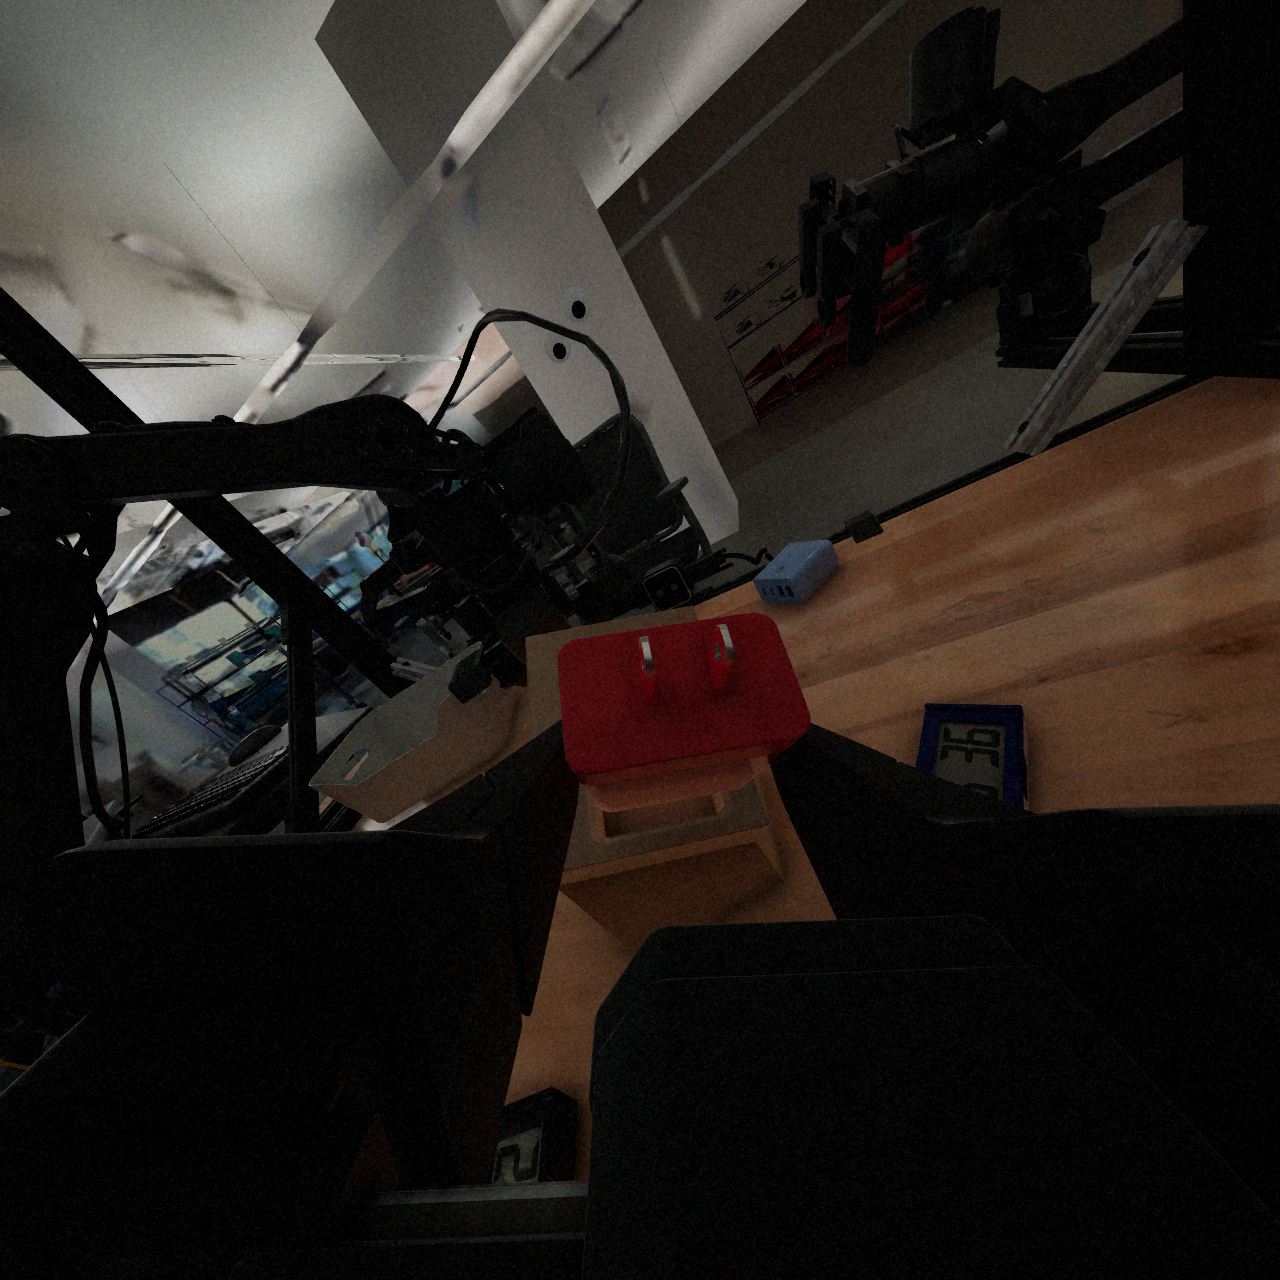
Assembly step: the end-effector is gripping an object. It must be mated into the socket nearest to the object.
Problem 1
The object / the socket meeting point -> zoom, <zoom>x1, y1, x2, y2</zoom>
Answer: <zoom>450, 470, 880, 900</zoom>
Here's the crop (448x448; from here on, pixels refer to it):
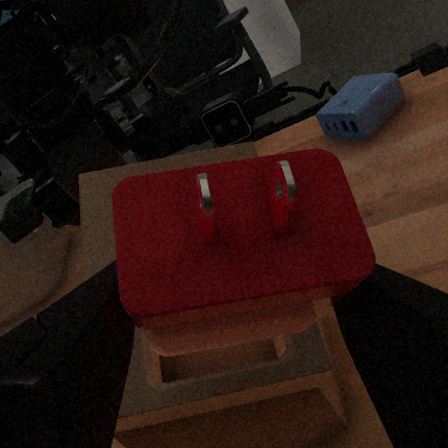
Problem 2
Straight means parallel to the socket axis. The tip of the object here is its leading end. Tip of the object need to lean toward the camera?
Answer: Yes
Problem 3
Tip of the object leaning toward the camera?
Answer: No
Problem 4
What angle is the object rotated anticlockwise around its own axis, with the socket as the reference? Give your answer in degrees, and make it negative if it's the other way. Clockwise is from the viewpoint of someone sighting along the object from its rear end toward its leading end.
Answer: -1
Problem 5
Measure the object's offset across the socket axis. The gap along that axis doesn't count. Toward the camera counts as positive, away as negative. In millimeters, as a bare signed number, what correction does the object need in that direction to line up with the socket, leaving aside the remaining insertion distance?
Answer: -1.1
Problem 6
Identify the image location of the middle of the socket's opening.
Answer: [213, 328]
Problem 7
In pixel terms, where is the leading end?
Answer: [224, 296]
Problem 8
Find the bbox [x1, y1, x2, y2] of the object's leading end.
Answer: [142, 240, 313, 360]
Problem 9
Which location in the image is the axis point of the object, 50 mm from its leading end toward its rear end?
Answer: [236, 234]
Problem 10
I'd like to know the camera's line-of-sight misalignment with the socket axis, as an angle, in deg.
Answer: 16°
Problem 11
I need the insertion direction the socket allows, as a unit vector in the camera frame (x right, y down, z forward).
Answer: [0.06, 0.57, 0.82]
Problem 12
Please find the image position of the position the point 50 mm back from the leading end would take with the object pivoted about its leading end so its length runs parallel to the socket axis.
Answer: [222, 208]
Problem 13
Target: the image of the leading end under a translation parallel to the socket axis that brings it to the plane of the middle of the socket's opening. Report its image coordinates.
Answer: [225, 331]
